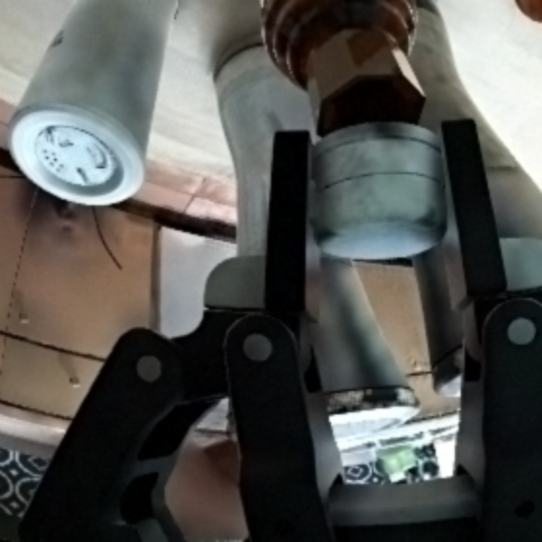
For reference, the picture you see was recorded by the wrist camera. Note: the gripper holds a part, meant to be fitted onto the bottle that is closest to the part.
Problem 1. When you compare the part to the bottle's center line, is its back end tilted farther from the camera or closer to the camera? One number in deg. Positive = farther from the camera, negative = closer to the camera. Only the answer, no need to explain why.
+11

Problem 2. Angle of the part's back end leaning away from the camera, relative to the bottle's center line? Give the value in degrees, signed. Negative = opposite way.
+11

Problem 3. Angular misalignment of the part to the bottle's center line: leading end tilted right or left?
Right

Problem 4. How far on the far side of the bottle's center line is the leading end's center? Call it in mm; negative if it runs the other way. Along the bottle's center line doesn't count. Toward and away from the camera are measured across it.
+8.1

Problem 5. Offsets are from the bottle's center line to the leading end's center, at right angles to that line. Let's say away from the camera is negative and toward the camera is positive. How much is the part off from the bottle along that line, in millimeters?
-8.1 mm

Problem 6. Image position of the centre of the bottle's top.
(371, 116)

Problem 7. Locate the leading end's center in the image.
(376, 155)

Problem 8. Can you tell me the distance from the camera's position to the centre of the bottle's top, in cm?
9.9 cm

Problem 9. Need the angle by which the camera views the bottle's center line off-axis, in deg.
46 degrees

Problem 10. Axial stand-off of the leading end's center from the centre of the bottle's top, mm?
3.9 mm

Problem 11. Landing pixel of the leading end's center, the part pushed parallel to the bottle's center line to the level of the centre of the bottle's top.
(372, 142)
